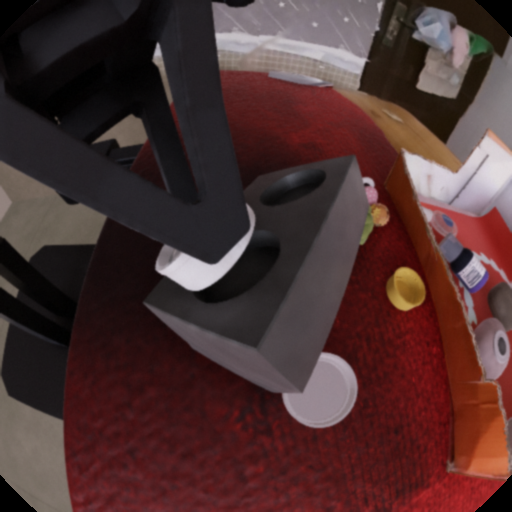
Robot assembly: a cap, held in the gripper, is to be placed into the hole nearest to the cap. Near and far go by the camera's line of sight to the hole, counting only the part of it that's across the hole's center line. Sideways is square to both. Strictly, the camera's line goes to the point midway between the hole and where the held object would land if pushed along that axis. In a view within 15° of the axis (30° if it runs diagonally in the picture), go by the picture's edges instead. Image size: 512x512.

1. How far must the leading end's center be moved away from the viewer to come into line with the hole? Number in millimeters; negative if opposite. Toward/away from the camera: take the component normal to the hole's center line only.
-1

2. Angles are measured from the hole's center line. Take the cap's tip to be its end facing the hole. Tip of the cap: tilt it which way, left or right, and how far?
15° to the left

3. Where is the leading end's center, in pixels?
[220, 249]

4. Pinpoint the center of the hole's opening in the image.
[233, 262]

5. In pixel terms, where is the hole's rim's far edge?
[220, 245]

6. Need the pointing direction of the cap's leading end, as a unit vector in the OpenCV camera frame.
[0.66, 0.57, 0.49]

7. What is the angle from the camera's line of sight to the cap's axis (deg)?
69°

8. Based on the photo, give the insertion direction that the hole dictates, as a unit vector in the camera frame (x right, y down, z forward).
[0.45, 0.72, 0.52]

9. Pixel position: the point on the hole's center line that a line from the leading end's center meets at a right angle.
[223, 249]

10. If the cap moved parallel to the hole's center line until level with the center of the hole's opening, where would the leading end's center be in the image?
[229, 262]
